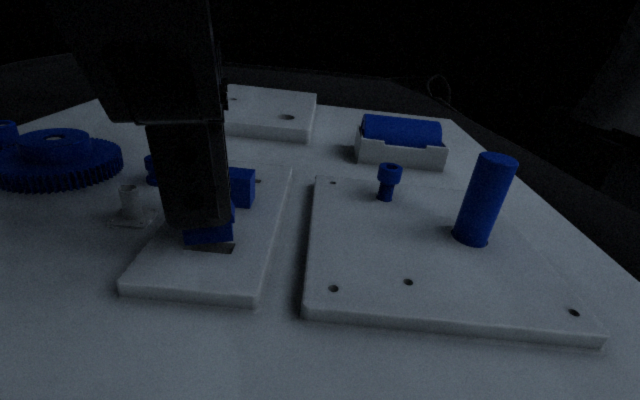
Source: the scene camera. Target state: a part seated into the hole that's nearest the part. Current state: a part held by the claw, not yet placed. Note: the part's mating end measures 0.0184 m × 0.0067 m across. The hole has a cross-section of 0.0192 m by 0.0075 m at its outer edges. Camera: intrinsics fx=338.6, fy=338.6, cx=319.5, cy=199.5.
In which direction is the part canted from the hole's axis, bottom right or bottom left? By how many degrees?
Right, 4°
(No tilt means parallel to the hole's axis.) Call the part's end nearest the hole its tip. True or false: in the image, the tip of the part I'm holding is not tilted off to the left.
True
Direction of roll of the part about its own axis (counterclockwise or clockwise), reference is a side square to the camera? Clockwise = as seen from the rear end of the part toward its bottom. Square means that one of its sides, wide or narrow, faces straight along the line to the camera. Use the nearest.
Clockwise
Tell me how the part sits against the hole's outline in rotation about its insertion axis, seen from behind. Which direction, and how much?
Counterclockwise, 13 degrees
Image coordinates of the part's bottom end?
[209, 238]
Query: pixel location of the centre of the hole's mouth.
[209, 246]
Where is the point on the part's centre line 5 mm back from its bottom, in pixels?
[208, 228]
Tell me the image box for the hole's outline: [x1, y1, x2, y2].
[182, 238, 235, 254]
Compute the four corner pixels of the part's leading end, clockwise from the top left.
[186, 235], [233, 231], [233, 241], [184, 245]
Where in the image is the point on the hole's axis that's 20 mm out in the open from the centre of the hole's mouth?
[206, 203]
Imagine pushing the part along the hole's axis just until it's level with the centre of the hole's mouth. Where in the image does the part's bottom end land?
[210, 246]
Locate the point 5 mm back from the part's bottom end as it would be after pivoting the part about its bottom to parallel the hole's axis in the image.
[209, 228]
